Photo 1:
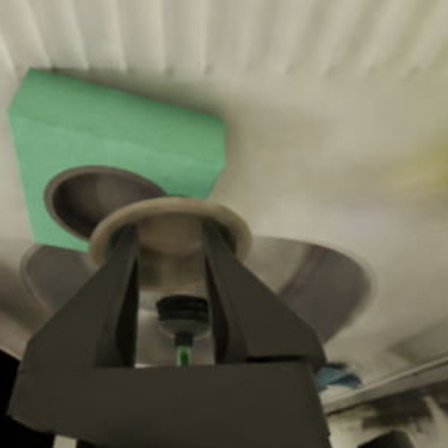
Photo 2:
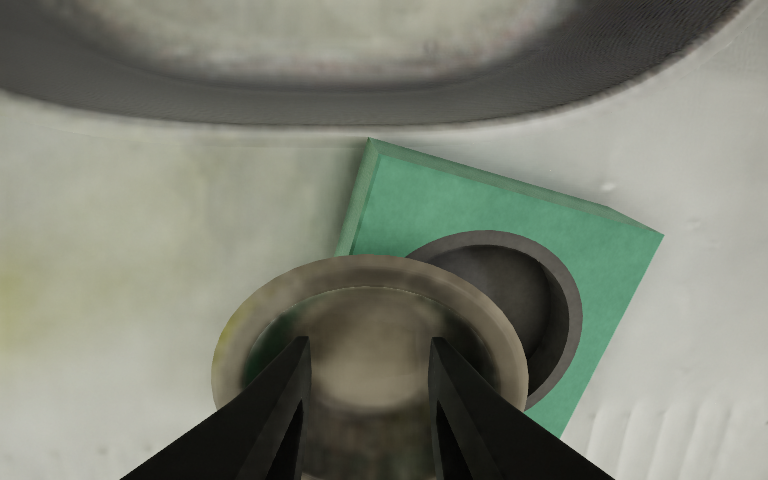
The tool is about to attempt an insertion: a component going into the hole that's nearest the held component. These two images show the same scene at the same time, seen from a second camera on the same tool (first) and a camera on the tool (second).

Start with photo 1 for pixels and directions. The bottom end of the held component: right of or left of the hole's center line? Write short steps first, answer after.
Leading end at (169, 224), hole at (111, 214)
Gap along the axis ≈ 3.6 mm
Pushed straight in, it lands at (169, 218)
Its miss has a component of 57.9 px right
Scale that way ≈ 2.15 px/mm
Offset = 57.9 / 2.15 = 26.9 mm
So: Right

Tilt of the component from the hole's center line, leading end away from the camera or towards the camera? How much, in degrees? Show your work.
Leading end at (169, 224)
10 mm back along its center line: (170, 241)
If it were straight, that would be at (167, 242)
The difference has a component of 1.1 px towards the camera
At about 1.24 px/mm, that's 1.1 / 1.24 = 0.9 mm
Its rear end leans asin(0.9 / 10) = 5° that way, so its leading end points away from the camera
So: 5 deg away

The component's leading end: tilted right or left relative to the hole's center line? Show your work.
Leading end at (169, 224)
10 mm back along its center line: (170, 241)
If it were straight, that would be at (167, 242)
The difference has a component of 2.4 px right
At about 2.24 px/mm, that's 2.4 / 2.24 = 1.1 mm
Its rear end leans asin(1.1 / 10) = 6° that way, so its leading end points left
So: Left
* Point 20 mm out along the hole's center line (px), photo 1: (104, 250)
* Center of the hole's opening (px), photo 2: (471, 339)
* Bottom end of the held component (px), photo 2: (371, 349)
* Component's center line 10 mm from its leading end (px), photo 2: (370, 375)
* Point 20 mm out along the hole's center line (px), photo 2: (497, 387)
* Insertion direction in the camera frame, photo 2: [-0.12, -0.35, 0.93]
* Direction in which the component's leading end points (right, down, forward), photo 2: [0.00, -0.41, 0.91]
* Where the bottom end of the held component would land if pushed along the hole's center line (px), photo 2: (370, 341)
